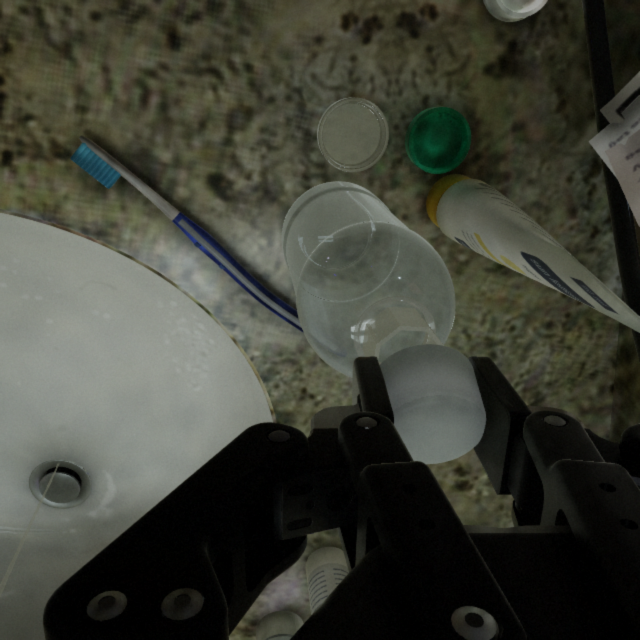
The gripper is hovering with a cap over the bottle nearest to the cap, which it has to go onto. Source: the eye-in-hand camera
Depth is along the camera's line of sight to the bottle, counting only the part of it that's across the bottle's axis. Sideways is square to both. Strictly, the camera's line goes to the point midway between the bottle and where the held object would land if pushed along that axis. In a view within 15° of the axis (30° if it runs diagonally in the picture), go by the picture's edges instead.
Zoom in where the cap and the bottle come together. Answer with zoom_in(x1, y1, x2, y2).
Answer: zoom_in(330, 300, 520, 490)
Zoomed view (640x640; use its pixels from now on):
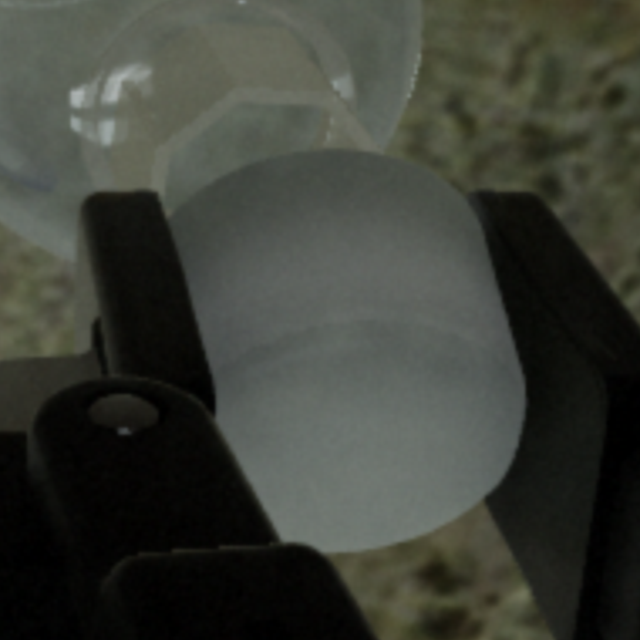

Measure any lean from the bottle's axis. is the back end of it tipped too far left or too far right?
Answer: left

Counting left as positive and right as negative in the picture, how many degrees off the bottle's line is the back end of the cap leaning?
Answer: 13°

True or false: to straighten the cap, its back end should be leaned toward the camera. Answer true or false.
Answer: true

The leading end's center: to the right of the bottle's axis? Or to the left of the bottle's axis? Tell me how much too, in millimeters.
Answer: 0.4 mm right

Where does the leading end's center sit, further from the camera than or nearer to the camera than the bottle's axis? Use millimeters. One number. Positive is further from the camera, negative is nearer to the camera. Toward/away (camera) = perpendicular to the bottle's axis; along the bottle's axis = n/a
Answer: -0.3
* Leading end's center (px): (311, 273)
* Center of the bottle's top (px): (265, 201)
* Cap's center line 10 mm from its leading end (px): (330, 363)
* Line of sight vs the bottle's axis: 30°
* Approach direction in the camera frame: [-0.11, -0.38, 0.92]
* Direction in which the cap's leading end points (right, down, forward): [-0.02, -0.64, 0.77]
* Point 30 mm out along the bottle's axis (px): (363, 374)
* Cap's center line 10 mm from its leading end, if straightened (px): (346, 333)
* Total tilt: 18°
